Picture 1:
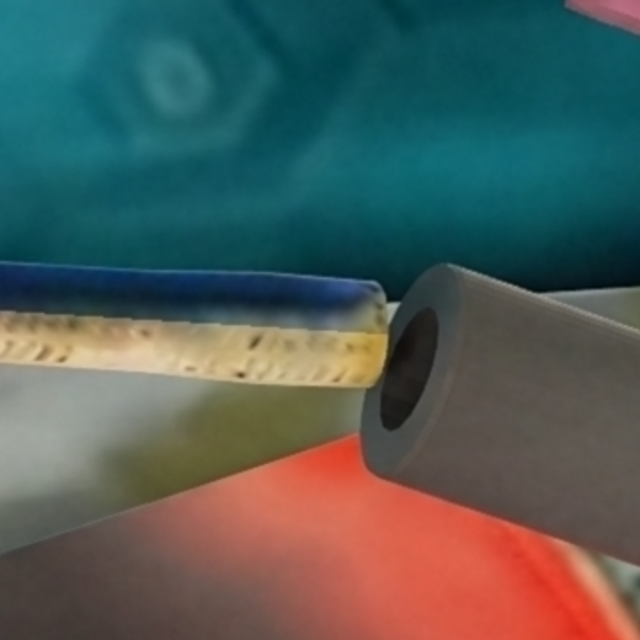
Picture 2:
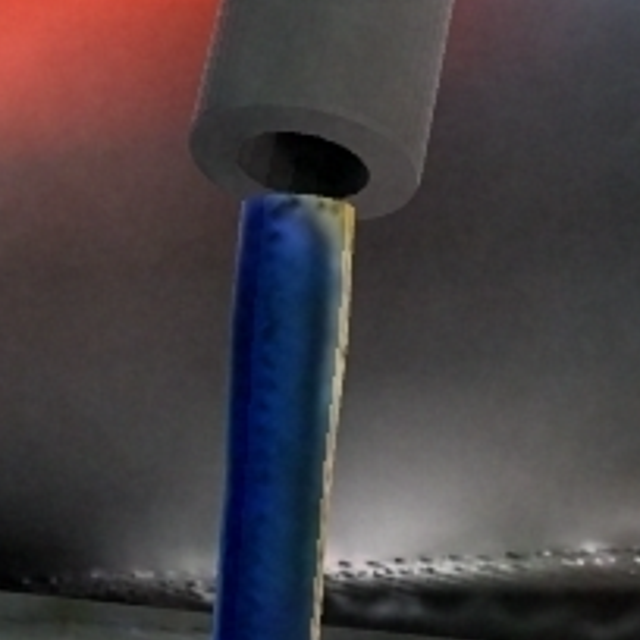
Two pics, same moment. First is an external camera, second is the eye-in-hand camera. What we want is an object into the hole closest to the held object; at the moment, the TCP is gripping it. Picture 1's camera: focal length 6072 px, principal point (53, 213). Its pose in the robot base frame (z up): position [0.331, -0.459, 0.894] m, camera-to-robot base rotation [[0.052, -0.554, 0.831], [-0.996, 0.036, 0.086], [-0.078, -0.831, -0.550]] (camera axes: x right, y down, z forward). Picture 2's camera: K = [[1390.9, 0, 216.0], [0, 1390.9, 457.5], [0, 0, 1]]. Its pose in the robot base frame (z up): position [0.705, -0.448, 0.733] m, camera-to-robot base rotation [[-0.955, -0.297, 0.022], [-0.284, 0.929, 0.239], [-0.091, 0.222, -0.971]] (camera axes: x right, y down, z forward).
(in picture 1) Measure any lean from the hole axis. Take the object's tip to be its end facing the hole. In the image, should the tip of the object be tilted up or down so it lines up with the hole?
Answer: down
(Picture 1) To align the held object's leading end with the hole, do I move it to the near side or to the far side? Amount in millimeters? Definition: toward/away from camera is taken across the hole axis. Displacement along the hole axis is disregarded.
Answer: far side, 1.3 mm
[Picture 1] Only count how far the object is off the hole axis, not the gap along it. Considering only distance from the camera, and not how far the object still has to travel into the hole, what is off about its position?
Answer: It is too close to the camera
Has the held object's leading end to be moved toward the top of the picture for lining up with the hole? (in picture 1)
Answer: no
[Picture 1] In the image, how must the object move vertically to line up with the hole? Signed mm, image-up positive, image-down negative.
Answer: -1.5 mm
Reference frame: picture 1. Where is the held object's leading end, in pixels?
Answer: (372, 334)
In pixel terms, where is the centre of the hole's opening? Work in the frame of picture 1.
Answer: (409, 369)
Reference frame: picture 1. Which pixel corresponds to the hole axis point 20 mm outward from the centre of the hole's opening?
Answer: (170, 286)
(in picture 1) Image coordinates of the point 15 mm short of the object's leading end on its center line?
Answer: (180, 322)
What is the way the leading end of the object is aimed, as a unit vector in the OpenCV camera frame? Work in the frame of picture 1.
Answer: [0.97, 0.06, 0.25]
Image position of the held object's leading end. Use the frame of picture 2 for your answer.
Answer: (298, 207)
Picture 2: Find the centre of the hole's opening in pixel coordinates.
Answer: (302, 167)
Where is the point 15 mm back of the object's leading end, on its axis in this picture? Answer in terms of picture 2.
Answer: (281, 419)
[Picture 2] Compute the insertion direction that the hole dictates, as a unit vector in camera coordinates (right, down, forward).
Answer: [0.20, -0.94, 0.26]
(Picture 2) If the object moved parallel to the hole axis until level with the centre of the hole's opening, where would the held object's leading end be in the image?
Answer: (308, 155)
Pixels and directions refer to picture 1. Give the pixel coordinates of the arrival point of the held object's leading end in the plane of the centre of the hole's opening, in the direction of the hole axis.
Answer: (421, 351)
